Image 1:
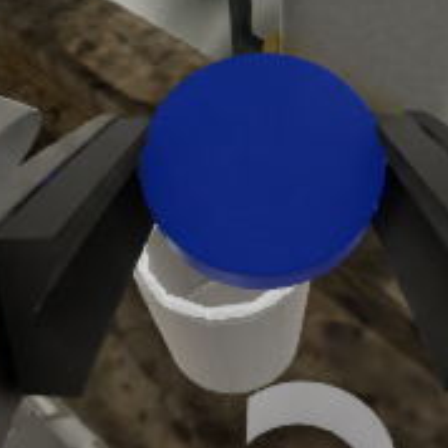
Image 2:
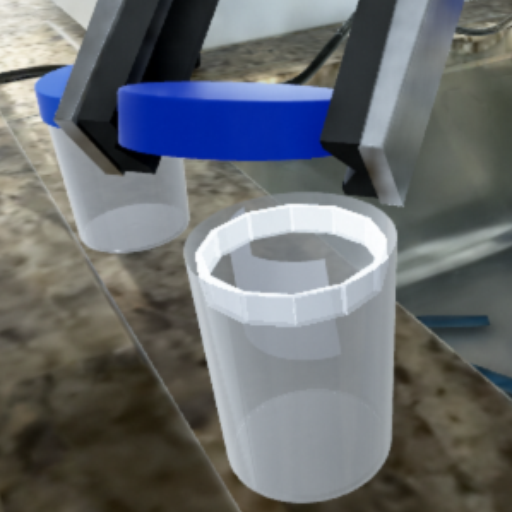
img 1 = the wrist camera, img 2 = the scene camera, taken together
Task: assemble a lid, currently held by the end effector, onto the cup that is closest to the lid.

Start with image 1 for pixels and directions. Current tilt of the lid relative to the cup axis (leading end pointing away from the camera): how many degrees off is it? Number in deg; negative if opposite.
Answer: 15.0
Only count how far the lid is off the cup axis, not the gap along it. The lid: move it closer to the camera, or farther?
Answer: Farther
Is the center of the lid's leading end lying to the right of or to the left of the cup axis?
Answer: Right
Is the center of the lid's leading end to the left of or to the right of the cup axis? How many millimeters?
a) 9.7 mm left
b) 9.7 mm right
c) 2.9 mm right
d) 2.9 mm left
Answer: b
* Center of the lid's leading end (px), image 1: (262, 176)
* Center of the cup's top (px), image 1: (220, 234)
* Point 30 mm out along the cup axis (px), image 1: (210, 148)
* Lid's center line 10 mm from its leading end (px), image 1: (262, 155)
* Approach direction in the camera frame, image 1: [-0.02, 0.50, 0.87]
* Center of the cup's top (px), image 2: (291, 246)
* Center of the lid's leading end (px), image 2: (238, 142)
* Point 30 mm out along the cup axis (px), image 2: (278, 108)
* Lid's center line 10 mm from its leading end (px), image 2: (238, 91)
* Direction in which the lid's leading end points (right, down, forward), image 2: [-0.04, 0.97, 0.24]
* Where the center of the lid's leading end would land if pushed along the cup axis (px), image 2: (250, 239)
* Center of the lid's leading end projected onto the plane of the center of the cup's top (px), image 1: (264, 237)
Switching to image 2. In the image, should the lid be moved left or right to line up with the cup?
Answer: Right
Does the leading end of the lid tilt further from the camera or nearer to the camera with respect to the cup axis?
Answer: Nearer
